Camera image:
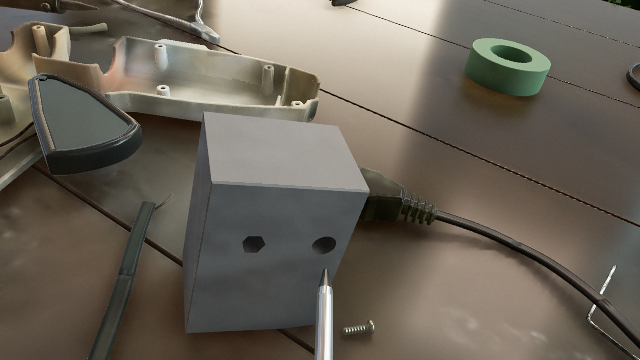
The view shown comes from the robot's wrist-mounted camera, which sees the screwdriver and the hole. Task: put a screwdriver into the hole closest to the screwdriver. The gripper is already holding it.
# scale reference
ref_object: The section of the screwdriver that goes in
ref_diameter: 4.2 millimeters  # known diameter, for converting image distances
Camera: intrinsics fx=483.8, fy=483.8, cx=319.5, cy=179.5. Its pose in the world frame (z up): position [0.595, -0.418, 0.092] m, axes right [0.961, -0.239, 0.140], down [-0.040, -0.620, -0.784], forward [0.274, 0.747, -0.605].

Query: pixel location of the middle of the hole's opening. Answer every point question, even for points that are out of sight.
[323, 245]

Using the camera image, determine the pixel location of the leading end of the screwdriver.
[325, 269]

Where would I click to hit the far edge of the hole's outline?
[326, 253]

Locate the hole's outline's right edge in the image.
[336, 241]

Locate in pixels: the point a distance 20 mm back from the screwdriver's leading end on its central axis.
[324, 333]

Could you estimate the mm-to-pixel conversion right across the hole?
3.7

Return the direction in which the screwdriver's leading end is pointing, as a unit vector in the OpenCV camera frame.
[0.02, -0.63, 0.78]

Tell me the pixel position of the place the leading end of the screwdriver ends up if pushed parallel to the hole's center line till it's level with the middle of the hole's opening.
[321, 258]

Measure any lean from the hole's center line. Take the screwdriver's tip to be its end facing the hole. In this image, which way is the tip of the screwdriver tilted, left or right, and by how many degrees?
Right, 14.6 degrees

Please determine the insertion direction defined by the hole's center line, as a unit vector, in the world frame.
[0.00, 1.00, 0.00]

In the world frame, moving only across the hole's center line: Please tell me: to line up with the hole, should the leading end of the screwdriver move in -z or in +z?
+z

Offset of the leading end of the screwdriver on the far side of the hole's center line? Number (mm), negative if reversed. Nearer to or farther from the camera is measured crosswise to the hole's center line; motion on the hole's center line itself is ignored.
5

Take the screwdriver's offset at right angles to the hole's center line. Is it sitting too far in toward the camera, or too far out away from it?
Too far out away from it

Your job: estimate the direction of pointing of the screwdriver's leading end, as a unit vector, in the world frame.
[0.26, 0.97, 0.03]

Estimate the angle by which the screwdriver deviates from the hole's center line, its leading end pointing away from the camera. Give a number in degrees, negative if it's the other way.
3.9
